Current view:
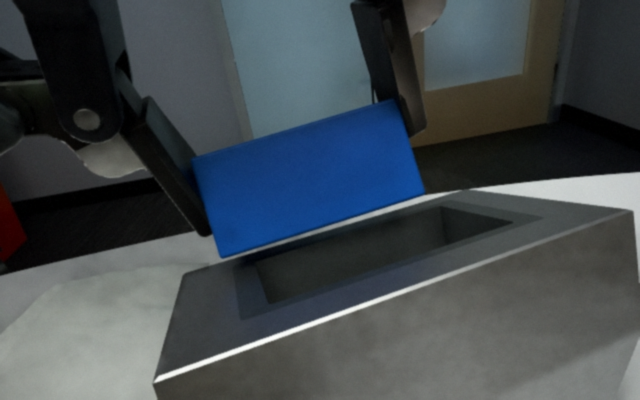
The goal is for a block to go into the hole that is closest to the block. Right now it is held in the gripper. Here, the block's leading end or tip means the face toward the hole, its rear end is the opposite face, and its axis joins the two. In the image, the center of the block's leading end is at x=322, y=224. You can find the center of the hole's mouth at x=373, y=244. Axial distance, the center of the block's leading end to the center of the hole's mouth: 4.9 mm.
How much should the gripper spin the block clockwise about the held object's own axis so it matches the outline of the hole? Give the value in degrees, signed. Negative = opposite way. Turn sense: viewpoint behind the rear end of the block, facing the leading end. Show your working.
Across its leading end, its midline runs from x=230, y=253 to x=411, y=196
Matched to the hole, that would run from x=228, y=255 to x=405, y=196
So it's rolled about 10° clockwise
Answer: -10
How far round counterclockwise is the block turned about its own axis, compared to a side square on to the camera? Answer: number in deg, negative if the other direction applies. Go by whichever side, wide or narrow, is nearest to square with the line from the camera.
3
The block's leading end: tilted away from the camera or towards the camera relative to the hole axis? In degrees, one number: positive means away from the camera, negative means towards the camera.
-10
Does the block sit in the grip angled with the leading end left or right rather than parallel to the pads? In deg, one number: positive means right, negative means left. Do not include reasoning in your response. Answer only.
-9
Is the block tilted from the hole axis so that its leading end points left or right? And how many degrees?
right, 5°
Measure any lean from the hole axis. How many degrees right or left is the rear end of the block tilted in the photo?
5° left.
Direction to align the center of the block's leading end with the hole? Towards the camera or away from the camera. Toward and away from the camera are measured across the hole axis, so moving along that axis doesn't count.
towards
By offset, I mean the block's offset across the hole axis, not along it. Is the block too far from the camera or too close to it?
Too far from the camera, by 14.5 mm.
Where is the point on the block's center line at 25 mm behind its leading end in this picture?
x=298, y=147
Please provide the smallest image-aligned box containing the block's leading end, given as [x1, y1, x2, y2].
[220, 194, 427, 260]
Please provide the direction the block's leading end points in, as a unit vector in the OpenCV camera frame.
[0.30, 0.95, 0.00]
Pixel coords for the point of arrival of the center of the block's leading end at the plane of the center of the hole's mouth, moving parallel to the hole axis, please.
x=325, y=239
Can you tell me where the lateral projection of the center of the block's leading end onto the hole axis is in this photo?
x=369, y=226
